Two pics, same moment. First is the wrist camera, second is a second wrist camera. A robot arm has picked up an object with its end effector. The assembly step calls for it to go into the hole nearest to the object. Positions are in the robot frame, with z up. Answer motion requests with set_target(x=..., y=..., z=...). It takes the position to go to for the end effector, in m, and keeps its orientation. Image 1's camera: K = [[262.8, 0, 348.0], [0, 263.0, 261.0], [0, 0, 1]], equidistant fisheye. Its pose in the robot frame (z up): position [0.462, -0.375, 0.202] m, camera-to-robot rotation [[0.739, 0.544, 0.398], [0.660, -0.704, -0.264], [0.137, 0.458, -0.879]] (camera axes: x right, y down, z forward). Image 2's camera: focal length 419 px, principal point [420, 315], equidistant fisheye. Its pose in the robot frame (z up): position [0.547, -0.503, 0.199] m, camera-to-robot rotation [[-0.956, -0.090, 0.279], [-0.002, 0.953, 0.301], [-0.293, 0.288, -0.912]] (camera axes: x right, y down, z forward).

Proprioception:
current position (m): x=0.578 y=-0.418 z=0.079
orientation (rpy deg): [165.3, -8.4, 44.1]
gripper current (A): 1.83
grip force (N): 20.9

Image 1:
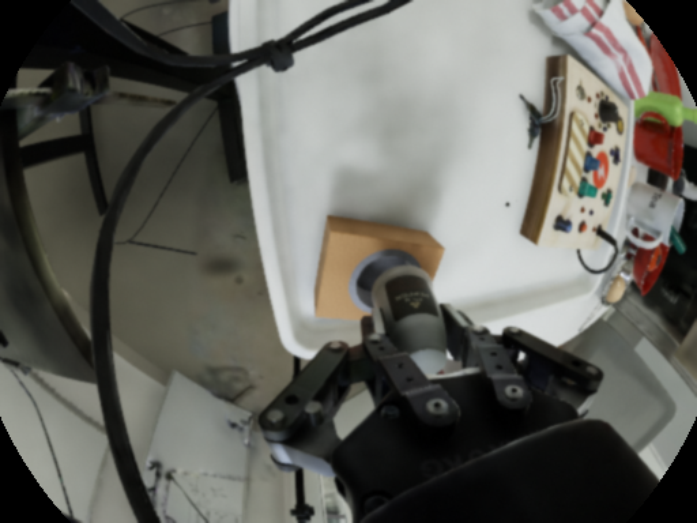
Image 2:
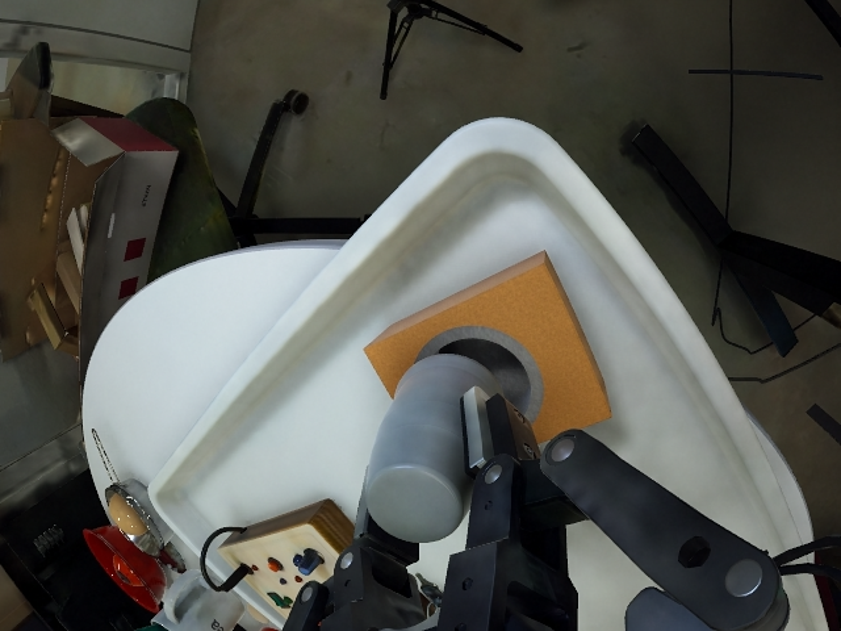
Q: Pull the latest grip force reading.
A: 20.9 N
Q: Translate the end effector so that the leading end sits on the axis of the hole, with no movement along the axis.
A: set_target(x=0.569, y=-0.423, z=0.079)
